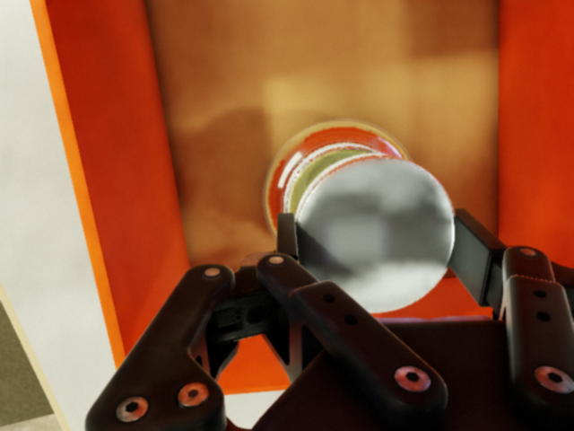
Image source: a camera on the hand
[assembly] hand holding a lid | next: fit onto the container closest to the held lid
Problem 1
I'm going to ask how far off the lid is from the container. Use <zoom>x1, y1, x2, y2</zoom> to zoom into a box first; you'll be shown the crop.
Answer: <zoom>240, 80, 500, 340</zoom>
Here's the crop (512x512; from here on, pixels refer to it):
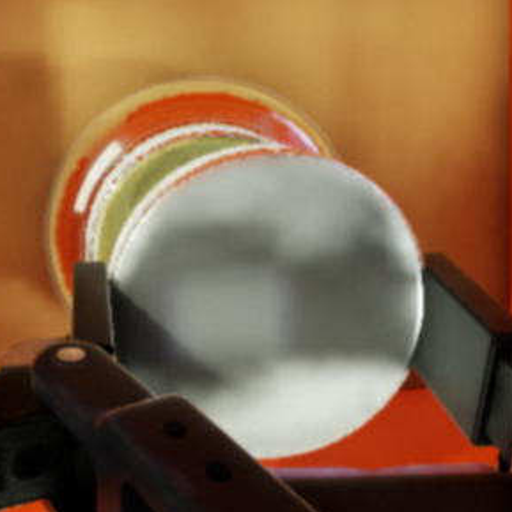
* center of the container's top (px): (211, 255)
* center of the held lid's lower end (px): (255, 295)
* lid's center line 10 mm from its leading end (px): (265, 306)
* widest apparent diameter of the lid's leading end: 303 px
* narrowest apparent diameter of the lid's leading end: 288 px
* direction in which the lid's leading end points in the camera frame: [0.01, -0.19, 0.98]
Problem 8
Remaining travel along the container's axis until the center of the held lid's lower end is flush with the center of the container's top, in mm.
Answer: Can't tell exactly when looking along the axis: probably 18 to 39 mm. A side view would help.
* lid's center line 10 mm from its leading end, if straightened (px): (264, 307)
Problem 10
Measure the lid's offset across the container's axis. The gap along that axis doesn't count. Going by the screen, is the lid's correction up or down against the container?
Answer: The correction is up on the screen.
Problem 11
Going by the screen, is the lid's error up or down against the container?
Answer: The error is down on the screen.
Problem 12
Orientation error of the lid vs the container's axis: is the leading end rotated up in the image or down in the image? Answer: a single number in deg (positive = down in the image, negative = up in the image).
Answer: 2
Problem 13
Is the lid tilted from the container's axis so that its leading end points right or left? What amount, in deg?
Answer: left, 1 deg
